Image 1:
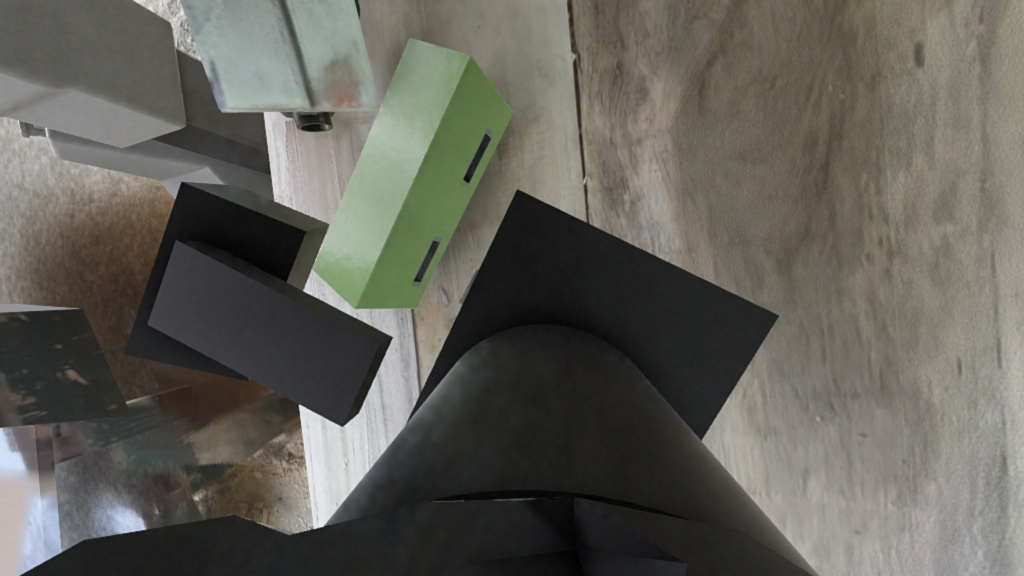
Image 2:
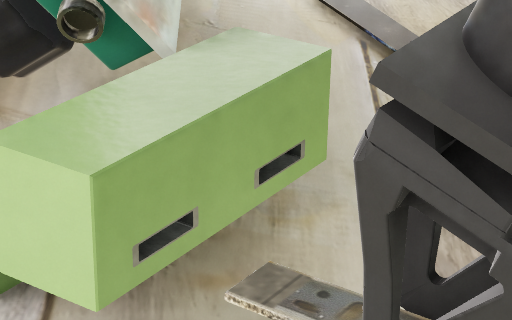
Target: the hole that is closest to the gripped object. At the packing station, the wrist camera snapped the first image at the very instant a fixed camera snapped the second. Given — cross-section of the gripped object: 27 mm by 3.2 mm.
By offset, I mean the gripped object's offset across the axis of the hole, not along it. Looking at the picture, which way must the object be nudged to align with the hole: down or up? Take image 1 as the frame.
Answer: Down
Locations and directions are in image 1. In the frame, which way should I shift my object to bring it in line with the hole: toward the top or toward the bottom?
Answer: bottom
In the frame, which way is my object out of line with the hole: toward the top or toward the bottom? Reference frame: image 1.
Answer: top
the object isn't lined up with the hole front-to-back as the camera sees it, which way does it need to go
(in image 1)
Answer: forward, toward the camera
